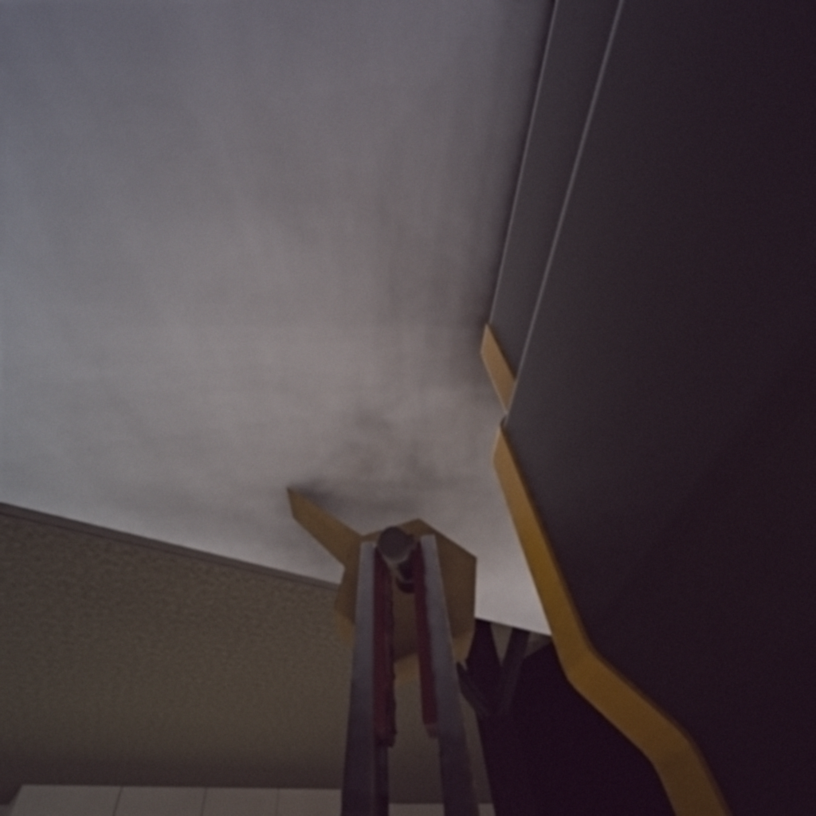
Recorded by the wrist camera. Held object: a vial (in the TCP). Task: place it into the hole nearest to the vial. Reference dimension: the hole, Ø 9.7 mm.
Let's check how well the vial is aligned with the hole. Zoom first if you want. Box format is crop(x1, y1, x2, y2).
crop(350, 450, 500, 600)
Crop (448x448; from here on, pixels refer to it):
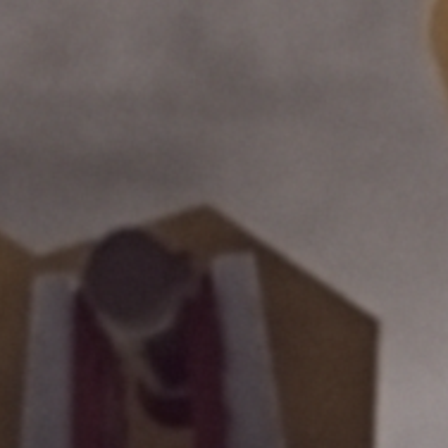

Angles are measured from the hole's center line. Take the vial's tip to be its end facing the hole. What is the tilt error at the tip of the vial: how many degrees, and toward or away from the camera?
23° away from the camera

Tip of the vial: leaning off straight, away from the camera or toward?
Away

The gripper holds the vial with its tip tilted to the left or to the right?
The tip is tilted to the right.

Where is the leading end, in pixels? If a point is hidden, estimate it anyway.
(173, 356)

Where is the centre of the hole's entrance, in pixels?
(177, 388)

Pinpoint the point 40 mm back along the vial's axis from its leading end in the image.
(136, 288)

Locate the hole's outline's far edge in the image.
(179, 351)

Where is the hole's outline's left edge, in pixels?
(135, 385)

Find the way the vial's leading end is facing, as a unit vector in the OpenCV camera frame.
[0.08, 0.46, 0.88]

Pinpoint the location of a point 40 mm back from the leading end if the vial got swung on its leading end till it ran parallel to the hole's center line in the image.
(187, 130)

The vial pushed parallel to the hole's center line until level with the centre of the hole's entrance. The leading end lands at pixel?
(171, 392)
